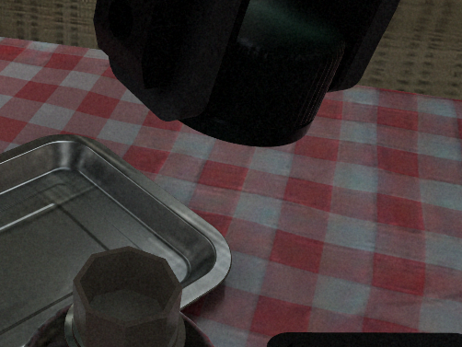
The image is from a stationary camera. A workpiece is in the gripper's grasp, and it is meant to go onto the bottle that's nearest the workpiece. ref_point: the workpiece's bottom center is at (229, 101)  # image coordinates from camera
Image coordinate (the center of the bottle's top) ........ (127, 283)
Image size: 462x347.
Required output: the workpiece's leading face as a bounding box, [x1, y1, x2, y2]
[151, 62, 308, 147]

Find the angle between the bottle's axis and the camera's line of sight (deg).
43

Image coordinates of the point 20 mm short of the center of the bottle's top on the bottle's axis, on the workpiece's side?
(130, 216)

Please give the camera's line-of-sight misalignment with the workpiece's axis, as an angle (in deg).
63

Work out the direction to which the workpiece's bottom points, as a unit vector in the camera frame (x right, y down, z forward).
[-0.15, 0.79, 0.59]

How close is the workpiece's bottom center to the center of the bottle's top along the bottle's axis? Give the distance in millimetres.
46 mm

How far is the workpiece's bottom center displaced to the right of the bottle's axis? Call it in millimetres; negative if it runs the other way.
+17

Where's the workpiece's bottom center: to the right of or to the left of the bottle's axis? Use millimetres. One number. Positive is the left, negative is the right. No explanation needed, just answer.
-17

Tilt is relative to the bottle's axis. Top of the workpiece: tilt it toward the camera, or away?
Toward

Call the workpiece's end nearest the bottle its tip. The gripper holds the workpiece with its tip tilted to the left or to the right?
The tip is tilted to the left.

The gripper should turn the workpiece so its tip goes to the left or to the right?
So the tip goes to the right.

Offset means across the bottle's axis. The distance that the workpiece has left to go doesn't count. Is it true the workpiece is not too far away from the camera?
No

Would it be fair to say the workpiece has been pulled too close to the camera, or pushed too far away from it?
pushed

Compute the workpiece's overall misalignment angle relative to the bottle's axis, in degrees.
10
